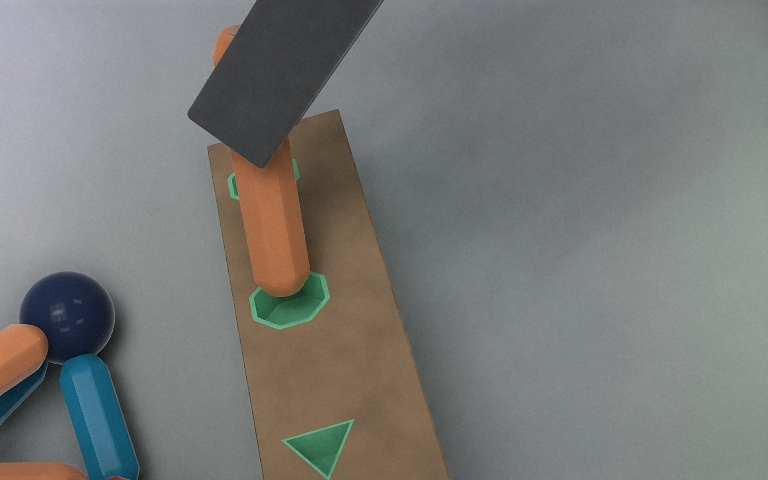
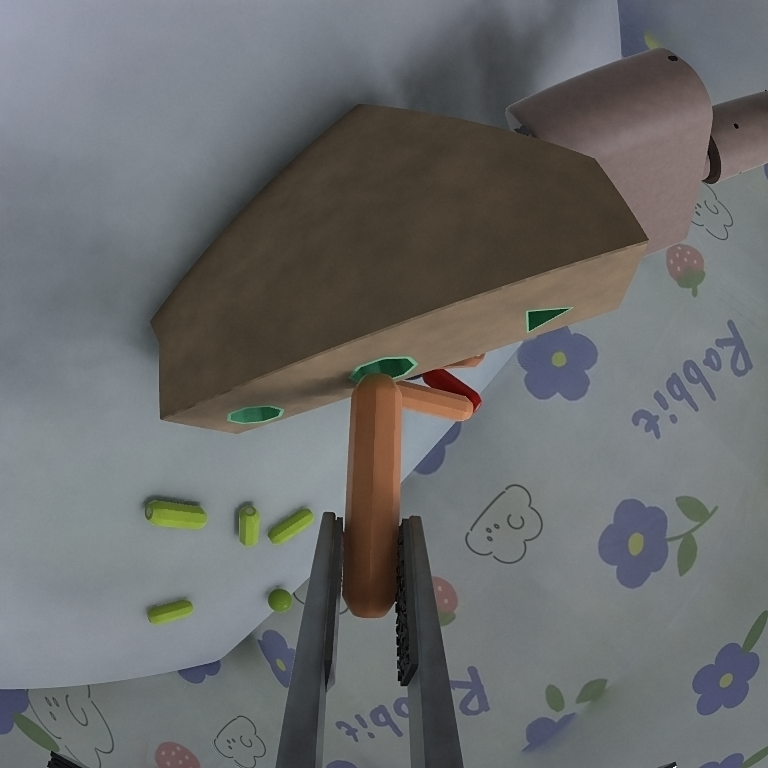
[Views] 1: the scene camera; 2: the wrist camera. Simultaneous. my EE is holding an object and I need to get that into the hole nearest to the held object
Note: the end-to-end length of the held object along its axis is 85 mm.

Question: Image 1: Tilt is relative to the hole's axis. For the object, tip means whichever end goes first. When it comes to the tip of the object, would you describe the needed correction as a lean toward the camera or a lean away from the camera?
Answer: Away
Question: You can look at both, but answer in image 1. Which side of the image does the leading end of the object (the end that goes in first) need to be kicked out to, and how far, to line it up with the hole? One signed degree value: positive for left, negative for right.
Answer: -8°
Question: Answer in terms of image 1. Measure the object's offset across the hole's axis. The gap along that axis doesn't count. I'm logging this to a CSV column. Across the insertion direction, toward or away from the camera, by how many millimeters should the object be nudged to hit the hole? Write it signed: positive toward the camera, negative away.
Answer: 3
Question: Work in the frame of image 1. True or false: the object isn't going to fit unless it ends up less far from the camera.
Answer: True
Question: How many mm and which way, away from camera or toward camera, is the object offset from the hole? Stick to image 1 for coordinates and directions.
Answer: 3 mm away from the camera.
